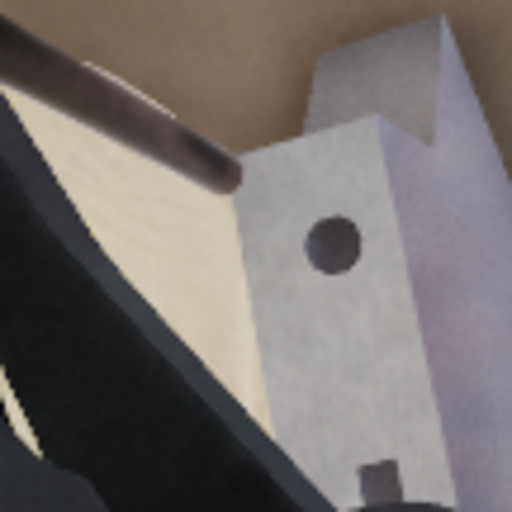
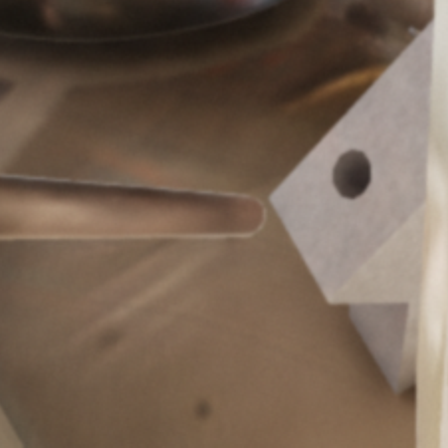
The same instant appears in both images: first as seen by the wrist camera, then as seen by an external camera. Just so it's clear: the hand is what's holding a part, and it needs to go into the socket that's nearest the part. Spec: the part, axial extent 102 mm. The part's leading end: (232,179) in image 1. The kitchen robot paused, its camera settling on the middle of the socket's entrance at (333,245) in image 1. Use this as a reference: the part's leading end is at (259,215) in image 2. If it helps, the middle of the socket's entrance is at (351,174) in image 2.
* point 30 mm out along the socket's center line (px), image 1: (228,198)
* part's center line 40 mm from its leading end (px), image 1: (33,75)
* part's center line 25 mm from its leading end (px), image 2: (61,216)
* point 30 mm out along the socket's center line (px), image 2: (185,132)
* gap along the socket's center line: 16.1 mm
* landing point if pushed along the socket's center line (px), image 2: (339,226)
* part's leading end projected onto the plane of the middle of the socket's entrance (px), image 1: (287,205)
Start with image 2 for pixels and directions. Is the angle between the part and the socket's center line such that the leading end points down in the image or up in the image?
up
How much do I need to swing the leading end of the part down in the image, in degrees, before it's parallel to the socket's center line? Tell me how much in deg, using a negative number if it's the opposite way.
5.8
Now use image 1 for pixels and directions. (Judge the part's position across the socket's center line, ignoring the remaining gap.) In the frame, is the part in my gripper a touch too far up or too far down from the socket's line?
up
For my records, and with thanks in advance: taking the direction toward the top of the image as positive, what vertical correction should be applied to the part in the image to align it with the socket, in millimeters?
-2.0 mm
